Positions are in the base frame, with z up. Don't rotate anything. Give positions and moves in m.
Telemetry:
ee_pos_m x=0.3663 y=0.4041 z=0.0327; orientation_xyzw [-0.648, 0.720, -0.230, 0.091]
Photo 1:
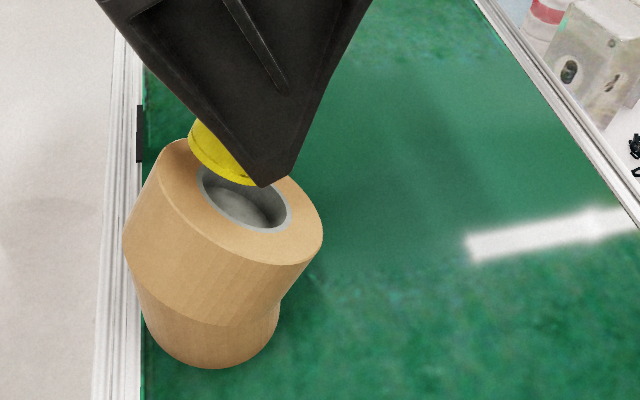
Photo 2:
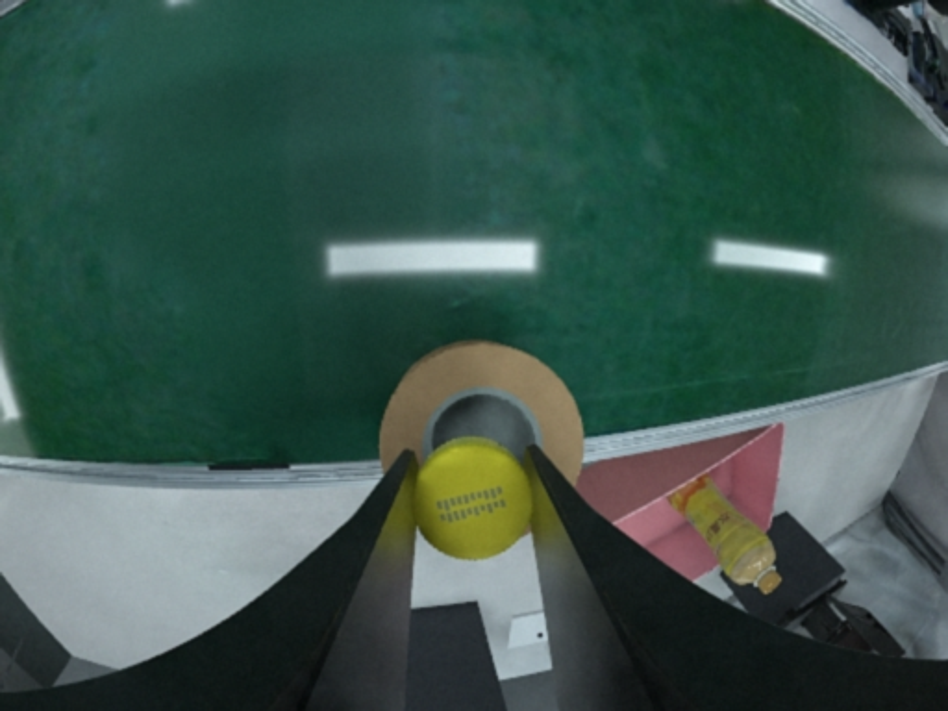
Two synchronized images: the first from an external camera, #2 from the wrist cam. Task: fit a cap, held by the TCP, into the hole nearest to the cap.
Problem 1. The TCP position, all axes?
x=0.3663 y=0.4041 z=0.0327
